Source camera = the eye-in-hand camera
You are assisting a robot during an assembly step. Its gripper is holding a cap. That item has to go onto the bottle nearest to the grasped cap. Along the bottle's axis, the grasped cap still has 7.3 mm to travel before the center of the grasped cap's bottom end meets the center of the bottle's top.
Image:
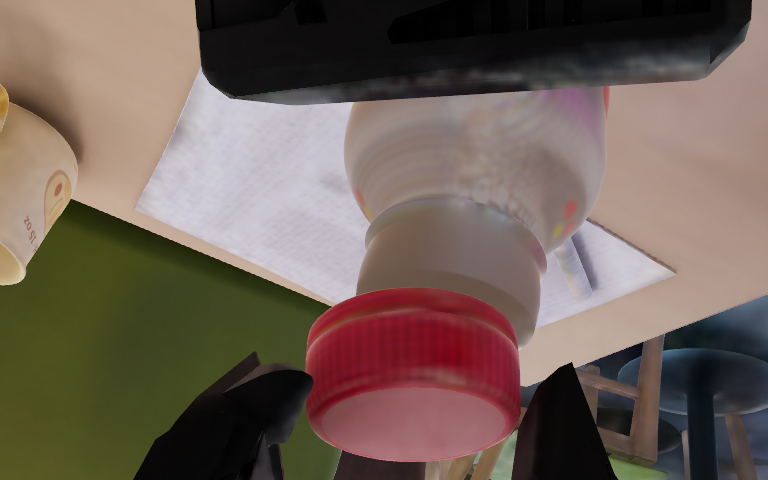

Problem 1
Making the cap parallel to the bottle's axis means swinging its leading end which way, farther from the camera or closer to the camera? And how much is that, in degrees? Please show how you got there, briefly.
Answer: Leading end at [411, 343]
10 mm back along its center line: [412, 389]
If it were straight, that would be at [402, 390]
The difference has a component of 1.4 px closer to the camera
At about 1.95 px/mm, that's 1.4 / 1.95 = 0.7 mm
Its tail end leans asin(0.7 / 10) = 4° that way, so its leading end points farther from the camera
Final answer: Closer, 4°
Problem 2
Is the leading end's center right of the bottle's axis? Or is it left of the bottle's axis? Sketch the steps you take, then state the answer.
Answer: Leading end at [411, 343], bottle at [442, 319]
Gap along the axis ≈ 7.3 mm
Pushed straight on, it lands at [418, 312]
Its miss has a component of 25.8 px left
Scale that way ≈ 4.86 px/mm
Offset = 25.8 / 4.86 = 5.3 mm
Final answer: Left
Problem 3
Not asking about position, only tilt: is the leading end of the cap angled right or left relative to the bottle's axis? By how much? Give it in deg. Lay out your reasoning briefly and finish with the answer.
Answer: Leading end at [411, 343]
10 mm back along its center line: [412, 389]
If it were straight, that would be at [402, 390]
The difference has a component of 10.0 px right
At about 5.23 px/mm, that's 10.0 / 5.23 = 1.9 mm
Its tail end leans asin(1.9 / 10) = 11° that way, so its leading end points left
Final answer: Left, 11°
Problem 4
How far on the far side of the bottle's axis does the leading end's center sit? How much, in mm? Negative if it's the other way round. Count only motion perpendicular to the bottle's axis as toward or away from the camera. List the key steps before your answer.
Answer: Leading end at [411, 343], bottle at [442, 319]
Gap along the axis ≈ 7.3 mm
Pushed straight on, it lands at [418, 312]
Its miss has a component of 2.7 px closer to the camera
Scale that way ≈ 2.27 px/mm
Offset = 2.7 / 2.27 = 1.2 mm
Final answer: -1.2
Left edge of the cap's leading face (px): [307, 340]
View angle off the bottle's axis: 62°
